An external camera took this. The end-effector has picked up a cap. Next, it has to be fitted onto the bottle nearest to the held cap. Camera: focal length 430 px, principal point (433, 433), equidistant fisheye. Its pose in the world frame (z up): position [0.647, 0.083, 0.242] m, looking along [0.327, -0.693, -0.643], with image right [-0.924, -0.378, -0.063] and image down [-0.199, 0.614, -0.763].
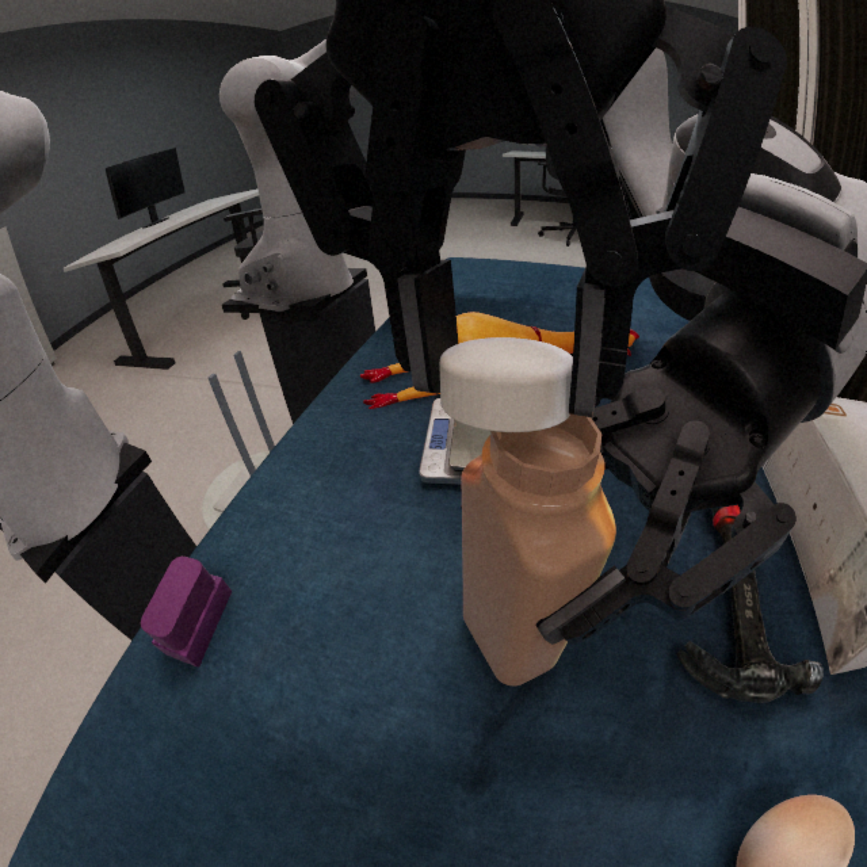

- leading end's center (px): (506, 402)
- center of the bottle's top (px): (547, 432)
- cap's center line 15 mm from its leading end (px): (508, 355)
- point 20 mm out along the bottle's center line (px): (554, 378)
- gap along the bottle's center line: 8.2 mm
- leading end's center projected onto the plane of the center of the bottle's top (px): (505, 423)
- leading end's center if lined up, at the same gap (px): (550, 411)
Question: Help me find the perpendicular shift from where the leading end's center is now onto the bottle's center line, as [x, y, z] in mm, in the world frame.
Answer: [-13.6, 0.1, 0.0]
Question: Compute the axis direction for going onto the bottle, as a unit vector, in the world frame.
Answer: [0.00, 0.00, -1.00]
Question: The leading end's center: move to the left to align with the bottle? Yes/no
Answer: no
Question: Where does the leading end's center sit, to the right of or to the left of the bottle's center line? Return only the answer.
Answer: left
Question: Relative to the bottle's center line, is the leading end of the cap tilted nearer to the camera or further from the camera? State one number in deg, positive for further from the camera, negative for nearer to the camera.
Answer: -13
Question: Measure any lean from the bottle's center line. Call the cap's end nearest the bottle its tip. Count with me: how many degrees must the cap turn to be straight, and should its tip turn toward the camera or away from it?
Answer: 13 degrees, away from the camera.
